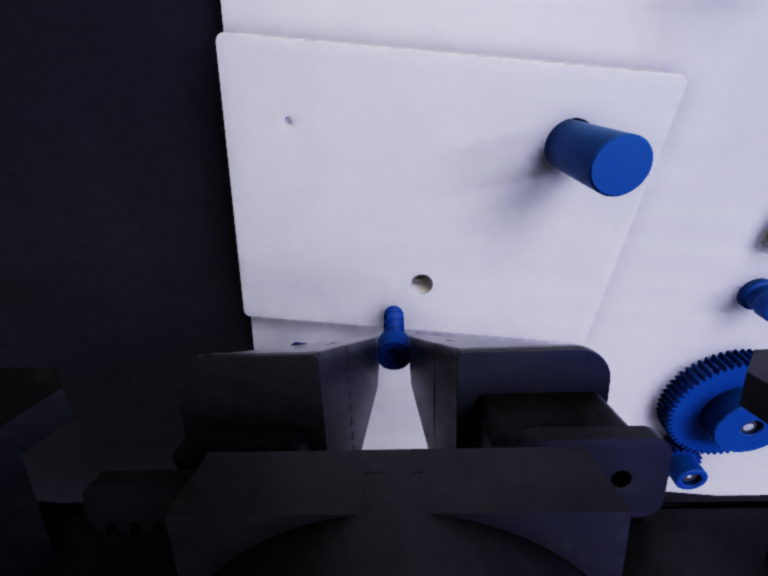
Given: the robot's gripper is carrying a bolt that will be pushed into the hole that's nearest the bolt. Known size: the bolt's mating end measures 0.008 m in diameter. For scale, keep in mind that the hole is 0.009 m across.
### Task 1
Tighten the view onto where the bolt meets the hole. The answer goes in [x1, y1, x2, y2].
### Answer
[330, 270, 470, 410]
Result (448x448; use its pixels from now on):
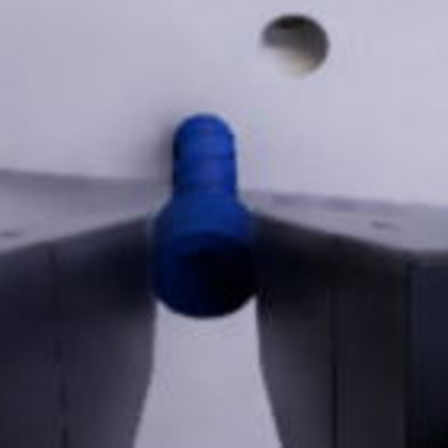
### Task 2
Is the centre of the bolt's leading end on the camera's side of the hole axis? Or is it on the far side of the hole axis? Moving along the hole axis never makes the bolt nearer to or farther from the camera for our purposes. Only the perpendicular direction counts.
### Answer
far side
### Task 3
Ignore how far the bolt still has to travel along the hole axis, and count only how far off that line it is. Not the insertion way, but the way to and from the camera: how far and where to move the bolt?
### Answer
11.3 mm closer to the camera
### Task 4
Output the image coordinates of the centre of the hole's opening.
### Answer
(292, 47)
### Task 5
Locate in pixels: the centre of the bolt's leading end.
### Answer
(204, 140)
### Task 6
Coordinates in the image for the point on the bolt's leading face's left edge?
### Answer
(172, 141)
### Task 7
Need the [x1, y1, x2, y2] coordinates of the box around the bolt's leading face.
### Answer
[172, 113, 235, 166]
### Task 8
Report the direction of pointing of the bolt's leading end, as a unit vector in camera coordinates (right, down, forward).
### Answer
[0.02, -0.47, 0.88]
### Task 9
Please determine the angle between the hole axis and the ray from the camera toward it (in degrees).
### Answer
28.0 degrees
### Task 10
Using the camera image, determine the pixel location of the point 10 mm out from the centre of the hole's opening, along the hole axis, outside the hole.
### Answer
(297, 85)
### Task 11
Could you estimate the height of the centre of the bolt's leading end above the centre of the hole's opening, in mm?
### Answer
3.6 mm
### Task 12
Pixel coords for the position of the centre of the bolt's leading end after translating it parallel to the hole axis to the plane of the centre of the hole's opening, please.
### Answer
(204, 126)
